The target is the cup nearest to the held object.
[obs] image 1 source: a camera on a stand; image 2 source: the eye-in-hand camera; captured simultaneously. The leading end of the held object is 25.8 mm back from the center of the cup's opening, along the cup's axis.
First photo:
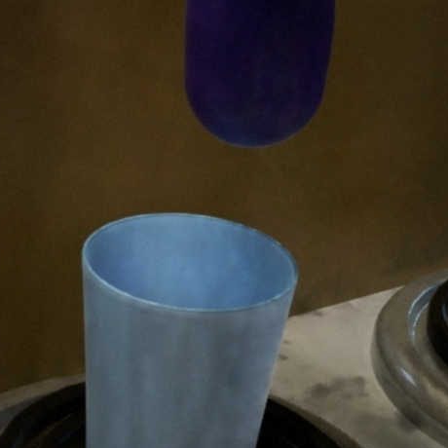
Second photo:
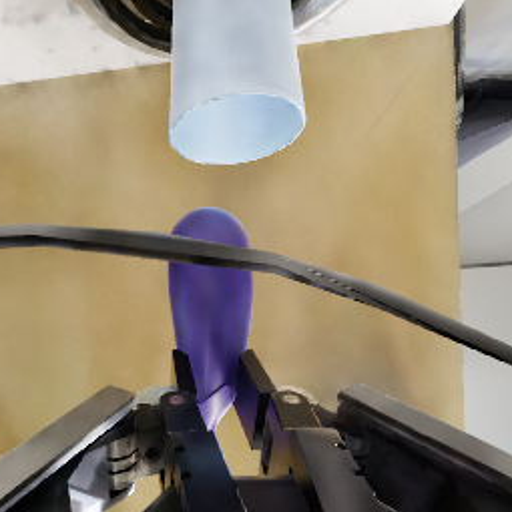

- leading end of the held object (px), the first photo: (249, 145)
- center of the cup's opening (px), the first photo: (191, 258)
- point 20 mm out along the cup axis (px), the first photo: (200, 176)
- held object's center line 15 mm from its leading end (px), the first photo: (253, 79)
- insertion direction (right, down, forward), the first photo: [-0.14, 0.88, 0.45]
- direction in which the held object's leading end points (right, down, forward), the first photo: [-0.07, 0.92, 0.37]
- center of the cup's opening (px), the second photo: (235, 133)
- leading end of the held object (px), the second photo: (205, 207)
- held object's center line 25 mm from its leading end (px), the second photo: (208, 277)
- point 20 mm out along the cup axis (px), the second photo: (238, 189)
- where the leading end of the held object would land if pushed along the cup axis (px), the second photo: (202, 136)
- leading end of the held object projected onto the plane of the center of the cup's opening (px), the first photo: (236, 250)
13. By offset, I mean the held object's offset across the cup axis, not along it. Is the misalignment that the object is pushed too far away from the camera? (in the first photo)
Yes
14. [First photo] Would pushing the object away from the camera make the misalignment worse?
Yes
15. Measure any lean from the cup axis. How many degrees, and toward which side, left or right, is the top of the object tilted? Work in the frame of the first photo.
3.6 degrees, left
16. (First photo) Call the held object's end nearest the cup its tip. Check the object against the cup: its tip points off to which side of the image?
Right
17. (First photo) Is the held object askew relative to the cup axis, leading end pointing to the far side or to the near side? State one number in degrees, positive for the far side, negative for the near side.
-5.0
